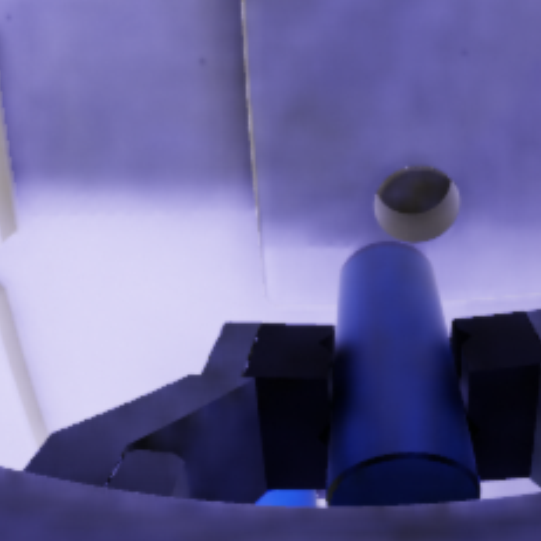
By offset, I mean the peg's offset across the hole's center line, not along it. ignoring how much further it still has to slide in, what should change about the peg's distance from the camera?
make it closer
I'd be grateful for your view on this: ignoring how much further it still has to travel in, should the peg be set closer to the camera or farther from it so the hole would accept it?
closer
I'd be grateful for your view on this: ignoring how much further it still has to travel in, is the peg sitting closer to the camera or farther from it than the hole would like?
farther
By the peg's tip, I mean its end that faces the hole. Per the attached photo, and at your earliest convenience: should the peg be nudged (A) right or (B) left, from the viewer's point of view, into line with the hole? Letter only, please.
A
